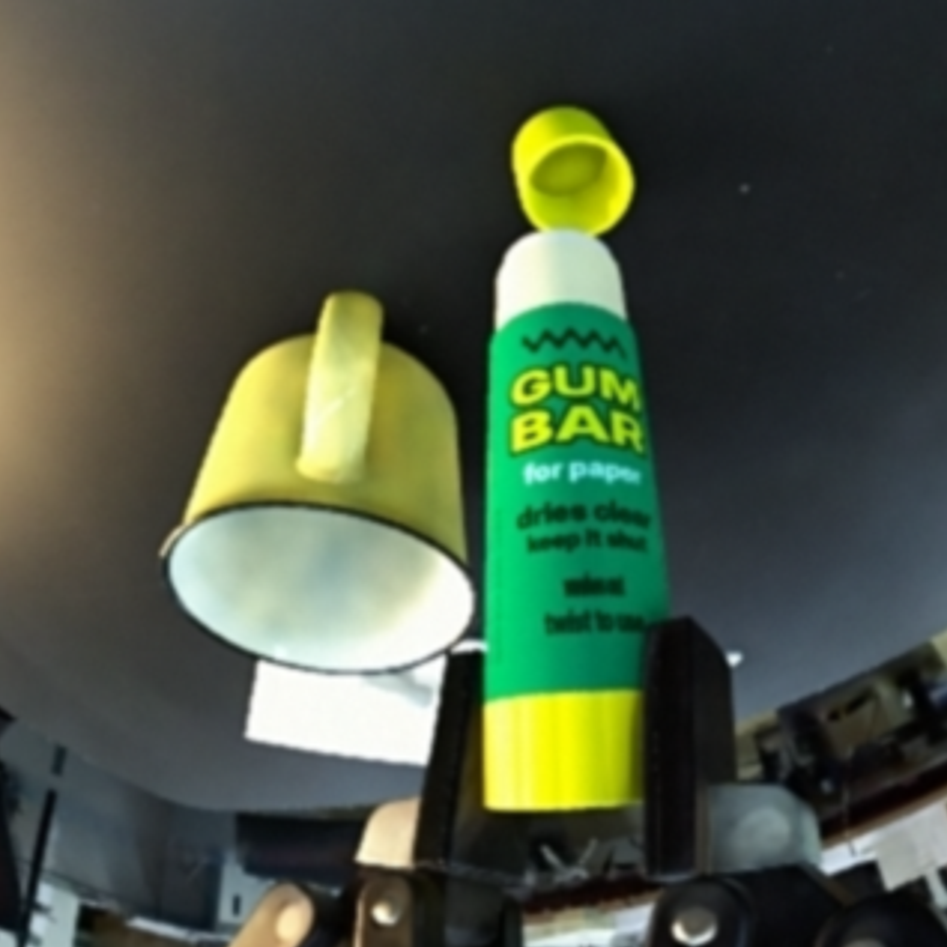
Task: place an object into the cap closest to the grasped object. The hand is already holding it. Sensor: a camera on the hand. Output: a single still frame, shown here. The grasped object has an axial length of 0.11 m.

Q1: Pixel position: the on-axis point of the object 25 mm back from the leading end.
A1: [563, 355]
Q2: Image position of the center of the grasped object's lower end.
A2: [558, 267]
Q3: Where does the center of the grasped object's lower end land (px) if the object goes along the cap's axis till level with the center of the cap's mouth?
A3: [539, 203]
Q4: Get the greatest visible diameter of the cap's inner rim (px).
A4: 101
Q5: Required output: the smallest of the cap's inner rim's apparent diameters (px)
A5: 90
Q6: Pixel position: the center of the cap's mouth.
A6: [577, 189]
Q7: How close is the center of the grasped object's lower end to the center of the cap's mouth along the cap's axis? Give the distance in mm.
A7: 35 mm
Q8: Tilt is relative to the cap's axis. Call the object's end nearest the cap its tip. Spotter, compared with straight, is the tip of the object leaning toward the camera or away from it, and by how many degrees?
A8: Toward the camera, 14°
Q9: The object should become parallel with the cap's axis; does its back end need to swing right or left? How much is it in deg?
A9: 10° right
